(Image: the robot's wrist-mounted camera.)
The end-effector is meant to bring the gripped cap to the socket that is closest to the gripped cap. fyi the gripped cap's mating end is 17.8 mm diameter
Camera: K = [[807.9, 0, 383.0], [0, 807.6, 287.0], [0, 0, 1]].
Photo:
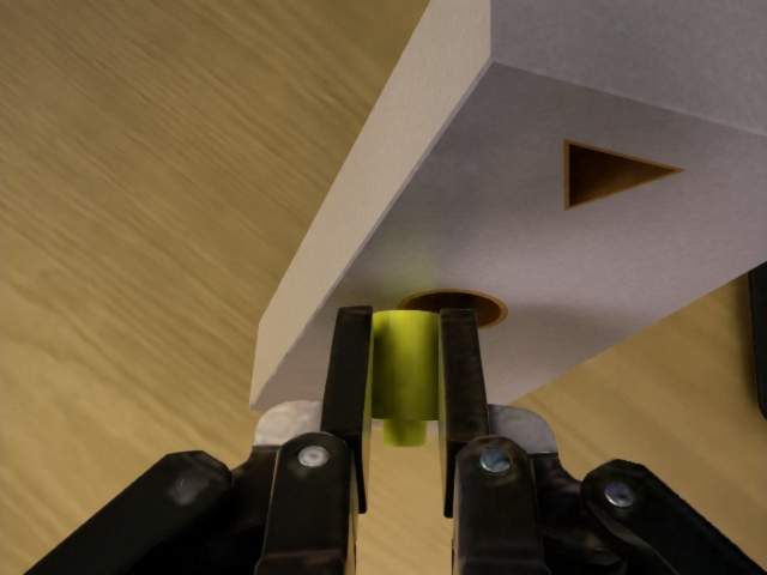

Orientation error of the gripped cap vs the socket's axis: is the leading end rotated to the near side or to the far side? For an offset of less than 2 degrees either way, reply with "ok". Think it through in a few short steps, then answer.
If it were straight, the gripped cap would be seen about 68° from end-on
It's seen about 82° from end-on
Its back end leans 82 - 68 = 14° to the far side, so its leading end points to the near side
=> near side
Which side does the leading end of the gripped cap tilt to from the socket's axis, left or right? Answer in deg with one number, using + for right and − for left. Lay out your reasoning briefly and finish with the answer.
Leading end at [407, 315]
20 mm back along its center line: [405, 408]
If it were straight, that would be at [403, 405]
The difference has a component of 2.1 px right
At about 4.8 px/mm, that's 2.1 / 4.8 = 0.4 mm
Its back end leans asin(0.4 / 20) = 1° that way, so its leading end points left
=> -1
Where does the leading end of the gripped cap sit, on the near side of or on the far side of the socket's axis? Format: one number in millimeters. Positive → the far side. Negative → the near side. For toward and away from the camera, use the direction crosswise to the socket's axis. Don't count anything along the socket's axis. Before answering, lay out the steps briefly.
Leading end at [407, 315], socket at [452, 311]
Gap along the axis ≈ 4.3 mm
Pushed straight in, it lands at [408, 297]
Its miss has a component of 13.3 px to the near side
Scale that way ≈ 1.77 px/mm
Offset = 13.3 / 1.77 = 7.5 mm
=> -7.5
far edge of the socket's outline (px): [450, 329]
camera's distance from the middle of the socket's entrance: 18.3 cm
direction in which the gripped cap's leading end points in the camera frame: [0.02, -0.98, 0.17]
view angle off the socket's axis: 67 degrees
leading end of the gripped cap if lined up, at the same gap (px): [451, 329]
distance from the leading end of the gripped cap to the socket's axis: 12.4 mm
